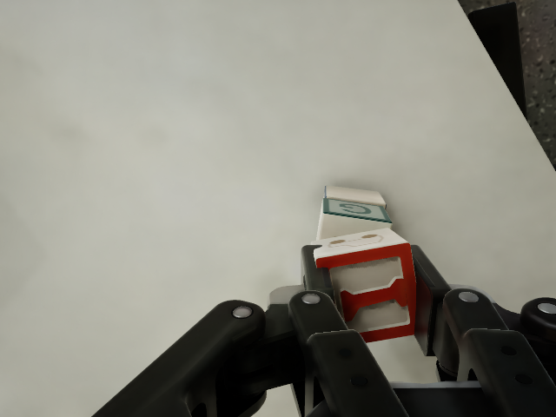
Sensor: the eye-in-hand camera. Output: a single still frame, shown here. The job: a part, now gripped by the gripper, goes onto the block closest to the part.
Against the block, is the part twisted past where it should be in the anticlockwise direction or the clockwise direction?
anticlockwise
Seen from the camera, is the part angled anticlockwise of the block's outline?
Yes
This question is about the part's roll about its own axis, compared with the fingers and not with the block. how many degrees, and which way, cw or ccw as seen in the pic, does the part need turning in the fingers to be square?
10° cw
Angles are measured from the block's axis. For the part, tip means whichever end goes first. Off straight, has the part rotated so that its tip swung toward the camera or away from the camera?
Away from the camera
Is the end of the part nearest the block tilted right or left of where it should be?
left
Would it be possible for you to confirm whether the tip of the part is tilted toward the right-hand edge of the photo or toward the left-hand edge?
It is tilted toward the left-hand edge.
